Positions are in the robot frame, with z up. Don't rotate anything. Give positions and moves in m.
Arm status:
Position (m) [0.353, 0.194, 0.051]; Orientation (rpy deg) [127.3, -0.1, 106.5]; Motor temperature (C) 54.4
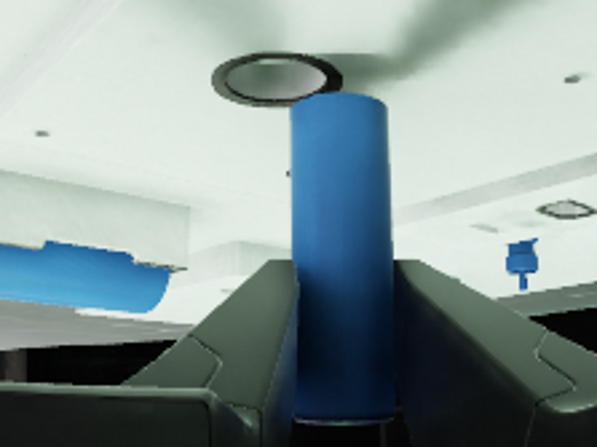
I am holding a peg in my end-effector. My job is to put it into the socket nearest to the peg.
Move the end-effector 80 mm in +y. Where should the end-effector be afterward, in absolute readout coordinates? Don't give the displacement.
[0.353, 0.274, 0.051]
